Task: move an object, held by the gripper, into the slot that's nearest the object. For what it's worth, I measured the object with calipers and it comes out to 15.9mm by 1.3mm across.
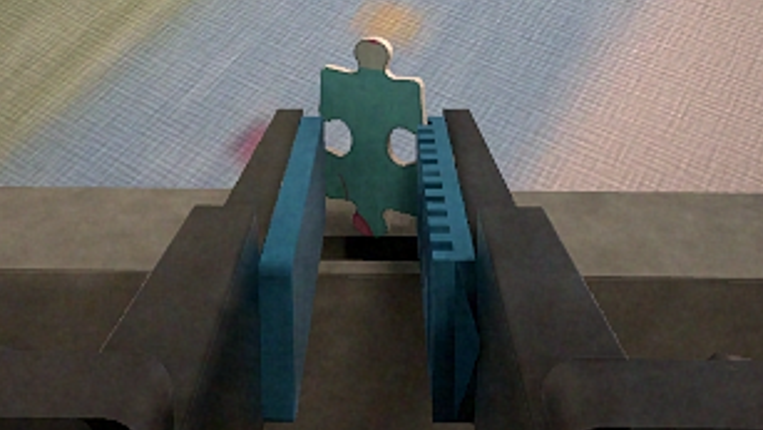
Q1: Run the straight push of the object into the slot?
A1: Not yet. Twist the object 24° anticlockwise, as seen from its rear end. Then guide it straight in.
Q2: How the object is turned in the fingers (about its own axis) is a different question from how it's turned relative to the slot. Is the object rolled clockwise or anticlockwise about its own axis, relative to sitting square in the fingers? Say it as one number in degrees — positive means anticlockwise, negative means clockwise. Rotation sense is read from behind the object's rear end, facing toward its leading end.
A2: -24
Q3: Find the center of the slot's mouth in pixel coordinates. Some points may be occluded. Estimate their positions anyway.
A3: [369, 247]
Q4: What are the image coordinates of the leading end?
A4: [371, 234]
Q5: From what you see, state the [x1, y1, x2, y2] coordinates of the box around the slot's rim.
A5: [291, 235, 446, 261]
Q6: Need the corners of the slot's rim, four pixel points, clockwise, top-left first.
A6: [295, 235], [443, 236], [446, 261], [291, 259]
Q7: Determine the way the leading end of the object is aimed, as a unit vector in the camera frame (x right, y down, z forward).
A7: [0.01, 0.97, 0.25]
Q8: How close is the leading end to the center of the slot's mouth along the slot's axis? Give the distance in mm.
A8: 2.1 mm
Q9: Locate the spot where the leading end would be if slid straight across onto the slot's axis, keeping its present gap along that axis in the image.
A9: [368, 234]
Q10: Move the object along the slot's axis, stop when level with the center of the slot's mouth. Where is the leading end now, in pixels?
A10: [371, 248]
